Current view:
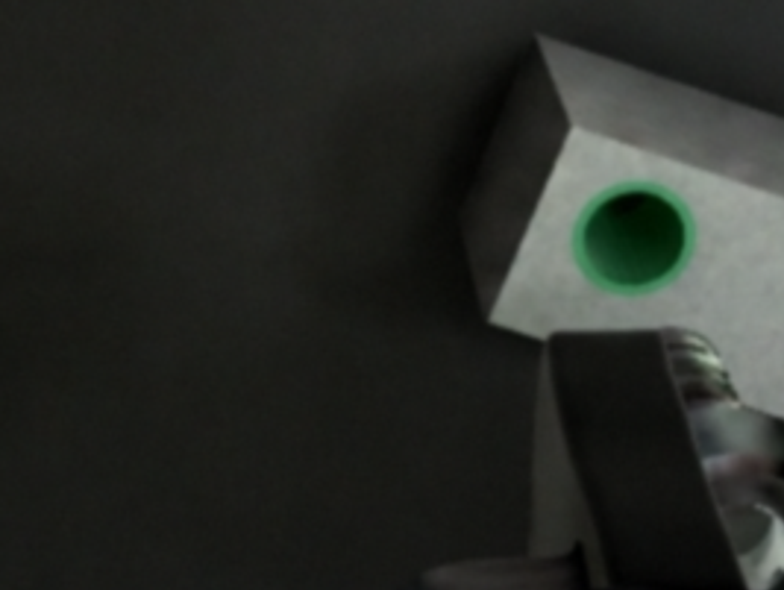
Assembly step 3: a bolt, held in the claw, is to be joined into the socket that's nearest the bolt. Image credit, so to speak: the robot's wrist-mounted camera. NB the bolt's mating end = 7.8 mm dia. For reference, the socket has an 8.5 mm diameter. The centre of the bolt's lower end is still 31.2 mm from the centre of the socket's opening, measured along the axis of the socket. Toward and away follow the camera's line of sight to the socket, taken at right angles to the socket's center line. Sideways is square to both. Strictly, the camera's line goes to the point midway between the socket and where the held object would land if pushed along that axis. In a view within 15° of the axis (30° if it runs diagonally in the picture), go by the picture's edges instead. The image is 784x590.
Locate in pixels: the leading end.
(668,377)
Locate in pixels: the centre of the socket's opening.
(634,238)
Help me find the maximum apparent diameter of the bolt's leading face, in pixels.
112 px
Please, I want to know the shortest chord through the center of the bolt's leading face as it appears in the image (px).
99 px
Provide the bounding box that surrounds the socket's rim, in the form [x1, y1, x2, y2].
[582, 191, 685, 286]
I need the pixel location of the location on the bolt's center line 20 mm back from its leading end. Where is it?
(724,518)
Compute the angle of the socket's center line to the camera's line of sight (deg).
25 deg
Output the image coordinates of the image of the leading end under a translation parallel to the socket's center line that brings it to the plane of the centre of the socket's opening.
(601,208)
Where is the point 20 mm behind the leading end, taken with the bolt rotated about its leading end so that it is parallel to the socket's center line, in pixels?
(723,517)
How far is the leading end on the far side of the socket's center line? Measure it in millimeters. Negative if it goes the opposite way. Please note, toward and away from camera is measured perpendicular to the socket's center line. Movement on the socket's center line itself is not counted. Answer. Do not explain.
-3.6
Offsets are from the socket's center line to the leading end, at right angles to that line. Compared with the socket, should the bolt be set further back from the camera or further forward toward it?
Further back
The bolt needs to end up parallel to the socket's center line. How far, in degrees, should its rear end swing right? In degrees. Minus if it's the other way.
0
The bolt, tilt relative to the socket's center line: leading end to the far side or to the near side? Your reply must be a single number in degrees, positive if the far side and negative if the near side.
0
